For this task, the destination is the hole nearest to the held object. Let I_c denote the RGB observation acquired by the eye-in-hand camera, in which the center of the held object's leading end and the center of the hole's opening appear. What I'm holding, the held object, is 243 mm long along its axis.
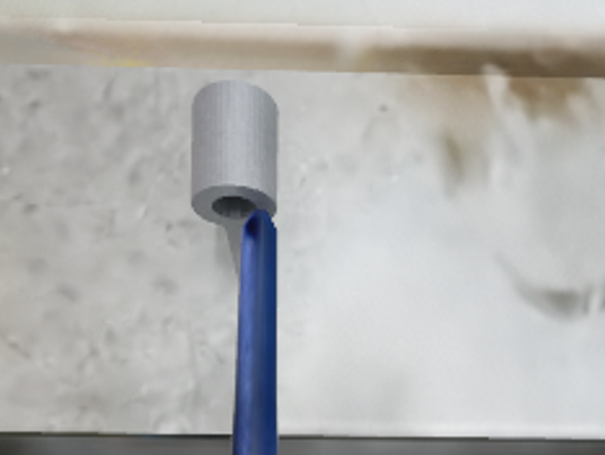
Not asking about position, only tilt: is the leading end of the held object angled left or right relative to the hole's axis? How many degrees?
0 deg
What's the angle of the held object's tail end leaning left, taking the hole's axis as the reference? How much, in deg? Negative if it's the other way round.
0
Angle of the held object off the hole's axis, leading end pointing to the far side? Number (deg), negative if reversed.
-1
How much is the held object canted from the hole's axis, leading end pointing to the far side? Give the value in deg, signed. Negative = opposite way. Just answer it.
-1
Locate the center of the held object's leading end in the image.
[259, 214]
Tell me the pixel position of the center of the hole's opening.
[234, 207]
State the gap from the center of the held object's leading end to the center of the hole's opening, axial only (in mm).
1.7
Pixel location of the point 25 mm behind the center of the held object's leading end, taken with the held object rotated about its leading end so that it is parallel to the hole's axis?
[258, 303]
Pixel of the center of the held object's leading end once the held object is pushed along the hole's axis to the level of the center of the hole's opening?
[259, 208]
